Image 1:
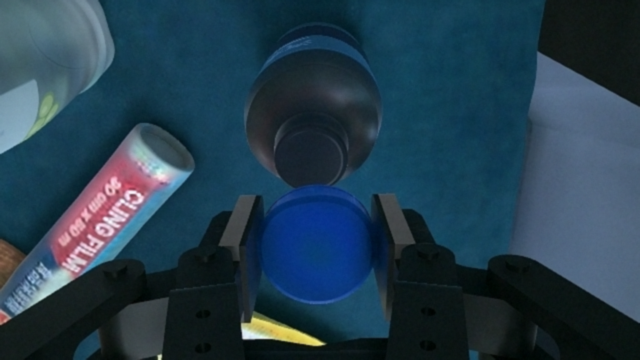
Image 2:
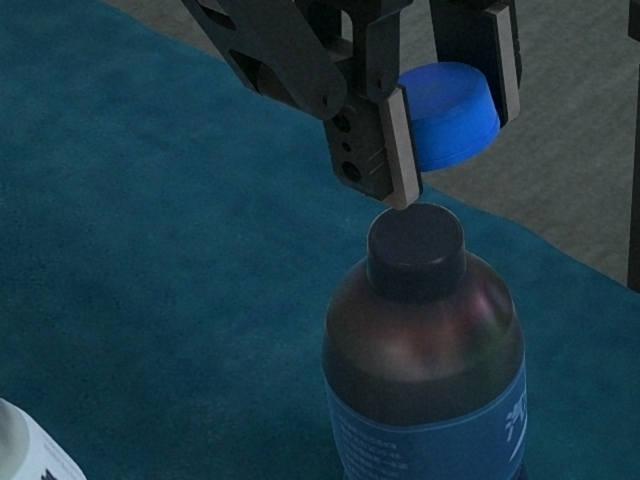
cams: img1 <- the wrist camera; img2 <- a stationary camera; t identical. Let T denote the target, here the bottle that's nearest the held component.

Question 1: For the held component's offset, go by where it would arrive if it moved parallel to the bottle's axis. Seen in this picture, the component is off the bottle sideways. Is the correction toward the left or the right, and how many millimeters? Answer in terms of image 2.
Toward the left, 7.2 mm
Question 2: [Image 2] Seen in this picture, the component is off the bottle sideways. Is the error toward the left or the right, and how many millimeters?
Toward the right, 7.2 mm
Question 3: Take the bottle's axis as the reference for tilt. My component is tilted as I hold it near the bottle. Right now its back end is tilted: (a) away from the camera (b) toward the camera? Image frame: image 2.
a
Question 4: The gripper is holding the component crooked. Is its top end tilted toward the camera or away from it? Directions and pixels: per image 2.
away
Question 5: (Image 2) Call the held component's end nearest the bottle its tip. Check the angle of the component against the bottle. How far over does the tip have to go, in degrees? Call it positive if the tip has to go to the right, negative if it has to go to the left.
-12°
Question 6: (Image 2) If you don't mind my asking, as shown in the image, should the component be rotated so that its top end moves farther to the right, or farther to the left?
Its top end should move 12° farther to the right.
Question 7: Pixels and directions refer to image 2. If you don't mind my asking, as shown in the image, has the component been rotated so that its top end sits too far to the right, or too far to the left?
Its top end sits 12° too far to the left.
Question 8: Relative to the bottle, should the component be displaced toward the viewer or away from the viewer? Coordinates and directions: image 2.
Away from the viewer
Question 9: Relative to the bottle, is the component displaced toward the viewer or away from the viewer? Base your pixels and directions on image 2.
Toward the viewer
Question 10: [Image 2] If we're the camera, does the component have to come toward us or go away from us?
away from us
